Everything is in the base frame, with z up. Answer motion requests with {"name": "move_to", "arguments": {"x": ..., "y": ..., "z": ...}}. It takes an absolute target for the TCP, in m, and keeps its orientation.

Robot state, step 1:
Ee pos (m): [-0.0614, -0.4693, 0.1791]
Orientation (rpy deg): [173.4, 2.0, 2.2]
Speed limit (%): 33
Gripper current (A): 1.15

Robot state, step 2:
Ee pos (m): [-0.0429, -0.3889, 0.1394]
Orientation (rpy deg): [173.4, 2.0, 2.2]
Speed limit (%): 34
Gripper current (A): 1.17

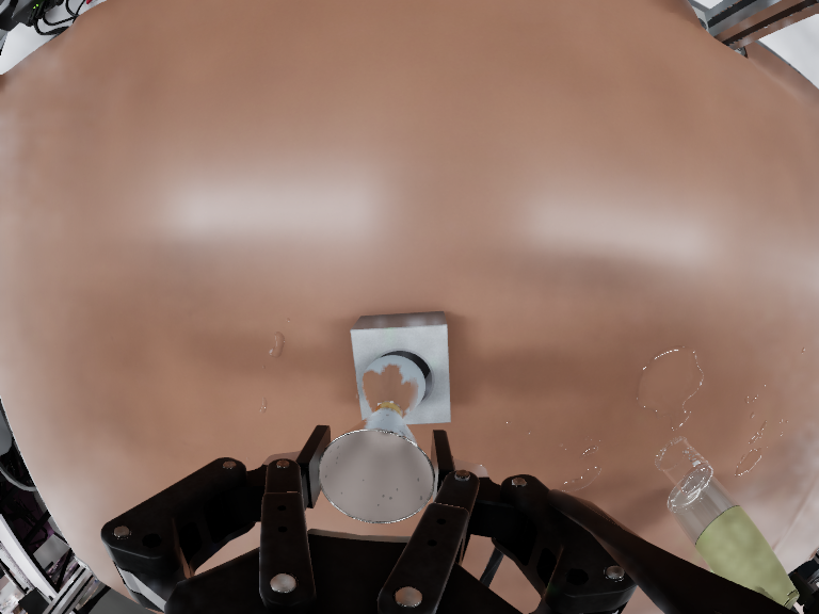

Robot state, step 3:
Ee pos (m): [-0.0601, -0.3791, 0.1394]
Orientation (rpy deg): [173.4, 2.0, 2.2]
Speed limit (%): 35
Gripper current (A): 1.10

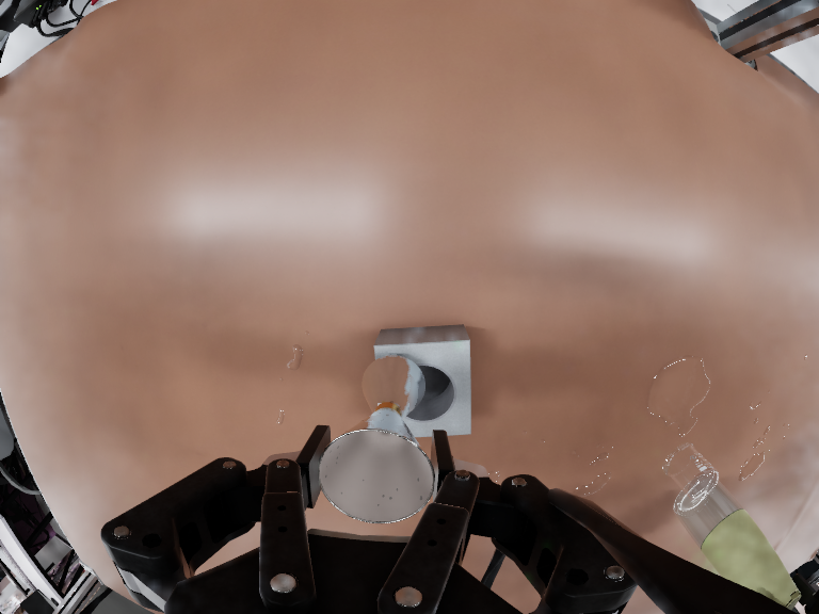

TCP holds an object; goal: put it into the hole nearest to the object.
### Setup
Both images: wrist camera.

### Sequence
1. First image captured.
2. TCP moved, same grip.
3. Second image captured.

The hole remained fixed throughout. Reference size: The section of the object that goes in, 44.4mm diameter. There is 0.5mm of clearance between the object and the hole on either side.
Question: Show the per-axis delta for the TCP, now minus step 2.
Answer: [-0.0172, 0.0098, 0.0000]
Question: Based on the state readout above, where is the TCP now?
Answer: [-0.0601, -0.3791, 0.1394]
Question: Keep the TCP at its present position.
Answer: {"name": "move_to", "arguments": {"x": -0.0601, "y": -0.3791, "z": 0.1394}}
